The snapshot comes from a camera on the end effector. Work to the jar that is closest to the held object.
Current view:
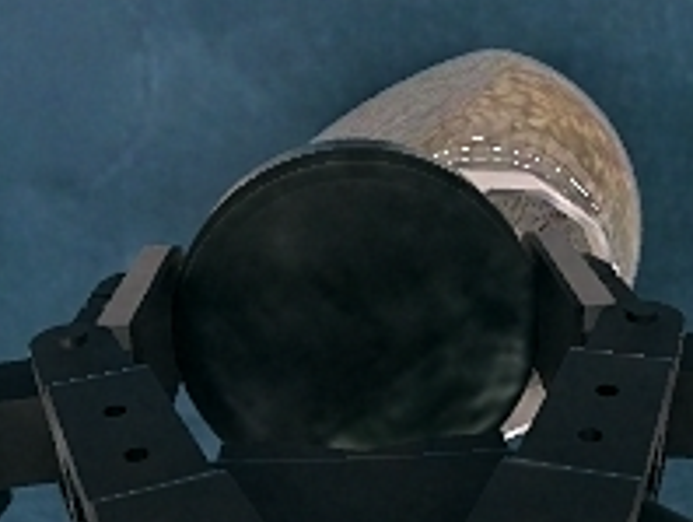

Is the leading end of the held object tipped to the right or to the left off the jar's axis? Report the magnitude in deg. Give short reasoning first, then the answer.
Leading end at (355, 308)
10 mm back along its center line: (356, 326)
If it were straight, that would be at (358, 332)
The difference has a component of 0.0 px to the right
At about 5.8 px/mm, that's 0.0 / 5.8 = 0.0 mm
Its tail end leans asin(0.0 / 10) = 0° that way
=> 0°
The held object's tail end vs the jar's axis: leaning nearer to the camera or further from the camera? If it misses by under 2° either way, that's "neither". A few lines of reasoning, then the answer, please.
If it were straight, the held object would be seen about 24° from end-on
It's seen about 18° from end-on
Its tail end leans 24 - 18 = 6° nearer to the camera, so its leading end points further from the camera
=> nearer
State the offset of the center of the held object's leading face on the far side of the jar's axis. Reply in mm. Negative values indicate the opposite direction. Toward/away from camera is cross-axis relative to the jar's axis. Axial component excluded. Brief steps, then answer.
Leading end at (355, 308), jar at (489, 323)
Gap along the axis ≈ 5.8 mm
Pushed straight on, it lands at (353, 295)
Its miss has a component of 66.4 px nearer to the camera
Scale that way ≈ 4.66 px/mm
Offset = 66.4 / 4.66 = 14.2 mm
=> -14.2
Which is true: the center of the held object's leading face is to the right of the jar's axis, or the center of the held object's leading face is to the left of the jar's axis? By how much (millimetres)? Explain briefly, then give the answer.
Leading end at (355, 308), jar at (489, 323)
Gap along the axis ≈ 5.8 mm
Pushed straight on, it lands at (353, 295)
Its miss has a component of 121.4 px to the left
Scale that way ≈ 5.22 px/mm
Offset = 121.4 / 5.22 = 23.3 mm
=> left, 23.3 mm
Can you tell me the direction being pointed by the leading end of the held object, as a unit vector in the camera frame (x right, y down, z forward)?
[-0.01, -0.08, 1.00]
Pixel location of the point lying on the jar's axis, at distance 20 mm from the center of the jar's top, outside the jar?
(511, 371)
